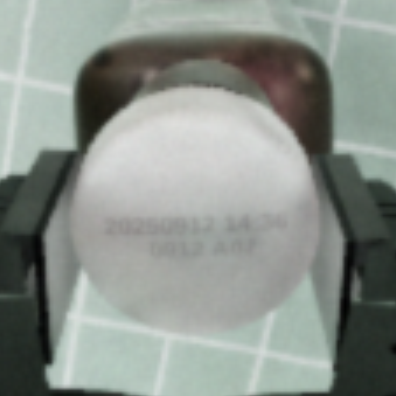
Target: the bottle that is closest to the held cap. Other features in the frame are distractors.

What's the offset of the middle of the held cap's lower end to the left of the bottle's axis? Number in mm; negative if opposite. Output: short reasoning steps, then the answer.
Leading end at (196, 196), bottle at (197, 167)
Gap along the axis ≈ 17.4 mm
Pushed straight on, it lands at (199, 168)
Its miss has a component of 2.0 px to the right
Scale that way ≈ 5.1 px/mm
Offset = 2.0 / 5.1 = 0.4 mm
Final answer: -0.4
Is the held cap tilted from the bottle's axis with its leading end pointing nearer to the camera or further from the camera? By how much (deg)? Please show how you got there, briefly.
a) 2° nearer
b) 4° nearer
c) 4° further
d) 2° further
If it were straight, the held cap would be seen about 19° from end-on
It's seen about 23° from end-on
Its rear end leans 23 - 19 = 4° further from the camera, so its leading end points nearer to the camera
Final answer: b
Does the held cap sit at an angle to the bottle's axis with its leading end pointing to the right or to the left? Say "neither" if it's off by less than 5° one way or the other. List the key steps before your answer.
Leading end at (196, 196)
10 mm back along its center line: (195, 220)
If it were straight, that would be at (193, 216)
The difference has a component of 2.3 px to the right
At about 6.01 px/mm, that's 2.3 / 6.01 = 0.4 mm
Its rear end leans asin(0.4 / 10) = 2° that way, so its leading end points to the left
Final answer: neither
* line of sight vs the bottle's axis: 17°
